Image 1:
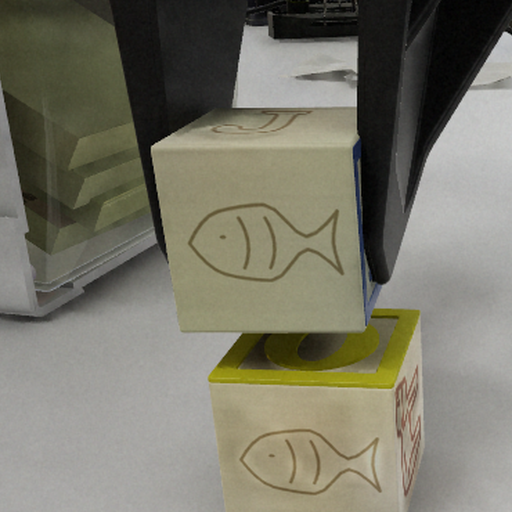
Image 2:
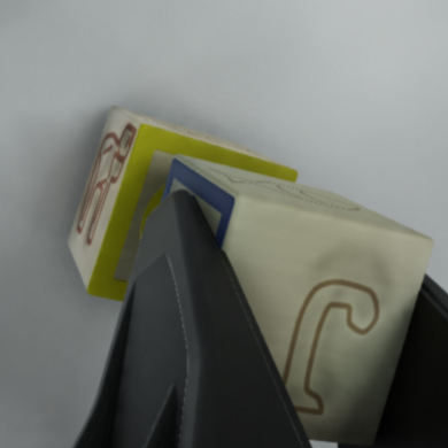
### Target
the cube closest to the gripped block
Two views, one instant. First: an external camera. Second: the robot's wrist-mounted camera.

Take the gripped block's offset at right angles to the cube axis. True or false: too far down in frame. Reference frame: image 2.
True

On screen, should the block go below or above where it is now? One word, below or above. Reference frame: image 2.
above

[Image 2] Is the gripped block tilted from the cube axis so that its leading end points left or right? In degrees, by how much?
Left, 1 degree

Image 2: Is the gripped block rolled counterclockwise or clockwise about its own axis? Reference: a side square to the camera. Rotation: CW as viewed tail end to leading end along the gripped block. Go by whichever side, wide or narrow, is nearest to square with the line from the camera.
Counterclockwise

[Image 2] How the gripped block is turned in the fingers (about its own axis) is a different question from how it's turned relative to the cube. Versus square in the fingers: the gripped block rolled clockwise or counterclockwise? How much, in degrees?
0 degrees

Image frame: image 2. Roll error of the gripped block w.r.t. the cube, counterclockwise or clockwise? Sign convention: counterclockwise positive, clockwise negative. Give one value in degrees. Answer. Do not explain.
+2

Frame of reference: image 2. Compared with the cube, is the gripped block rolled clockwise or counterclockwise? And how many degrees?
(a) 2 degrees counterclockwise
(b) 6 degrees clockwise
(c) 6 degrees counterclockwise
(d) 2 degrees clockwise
a

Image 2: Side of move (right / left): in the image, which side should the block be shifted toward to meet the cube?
Left
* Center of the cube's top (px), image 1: [322, 340]
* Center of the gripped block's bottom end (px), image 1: [293, 297]
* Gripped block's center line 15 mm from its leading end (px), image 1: [284, 212]
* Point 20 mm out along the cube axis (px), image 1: [313, 227]
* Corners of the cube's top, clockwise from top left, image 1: [263, 304], [421, 308], [393, 384], [205, 377]
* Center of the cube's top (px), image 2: [196, 230]
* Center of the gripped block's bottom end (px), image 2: [232, 259]
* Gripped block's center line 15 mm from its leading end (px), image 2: [267, 290]
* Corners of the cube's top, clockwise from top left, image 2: [141, 122], [300, 170], [247, 329], [85, 295]
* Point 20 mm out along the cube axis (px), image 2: [235, 267]
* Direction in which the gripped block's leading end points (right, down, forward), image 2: [-0.33, -0.15, 0.93]
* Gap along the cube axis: 7 mm
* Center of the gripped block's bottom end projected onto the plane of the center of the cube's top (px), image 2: [219, 247]
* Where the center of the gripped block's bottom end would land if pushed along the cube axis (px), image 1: [297, 335]
